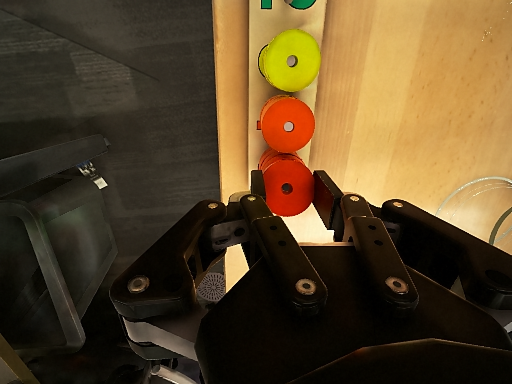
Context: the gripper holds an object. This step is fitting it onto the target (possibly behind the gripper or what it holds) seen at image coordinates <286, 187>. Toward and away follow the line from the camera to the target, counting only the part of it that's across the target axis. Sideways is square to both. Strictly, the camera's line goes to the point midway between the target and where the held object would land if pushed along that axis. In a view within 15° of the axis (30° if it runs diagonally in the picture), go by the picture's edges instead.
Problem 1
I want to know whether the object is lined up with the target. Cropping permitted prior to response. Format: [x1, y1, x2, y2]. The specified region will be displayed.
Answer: [220, 130, 320, 230]
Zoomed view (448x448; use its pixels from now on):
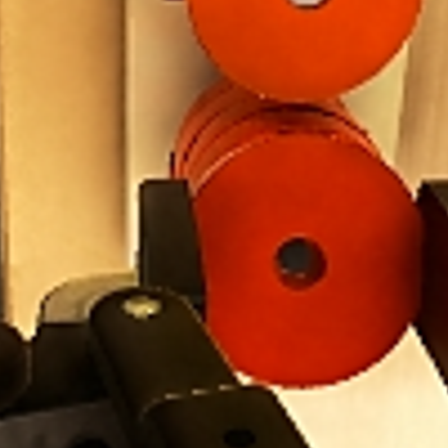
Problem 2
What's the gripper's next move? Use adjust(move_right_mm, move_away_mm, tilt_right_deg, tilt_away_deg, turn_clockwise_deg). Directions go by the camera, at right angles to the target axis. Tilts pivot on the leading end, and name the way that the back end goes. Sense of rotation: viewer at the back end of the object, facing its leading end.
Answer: adjust(1.0, 3.9, -8, 17, 0)
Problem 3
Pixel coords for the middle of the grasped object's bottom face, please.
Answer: [291, 257]
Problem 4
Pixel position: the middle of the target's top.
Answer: [297, 256]
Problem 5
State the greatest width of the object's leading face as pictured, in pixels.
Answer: 243 px
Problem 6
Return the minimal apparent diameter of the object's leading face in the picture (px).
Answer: 237 px
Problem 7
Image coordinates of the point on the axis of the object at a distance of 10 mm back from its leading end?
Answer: [303, 262]
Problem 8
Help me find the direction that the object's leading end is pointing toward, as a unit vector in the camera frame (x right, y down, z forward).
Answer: [-0.06, -0.10, 0.99]
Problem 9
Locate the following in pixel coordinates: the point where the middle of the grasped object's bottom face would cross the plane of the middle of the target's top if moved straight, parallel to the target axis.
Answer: [284, 237]
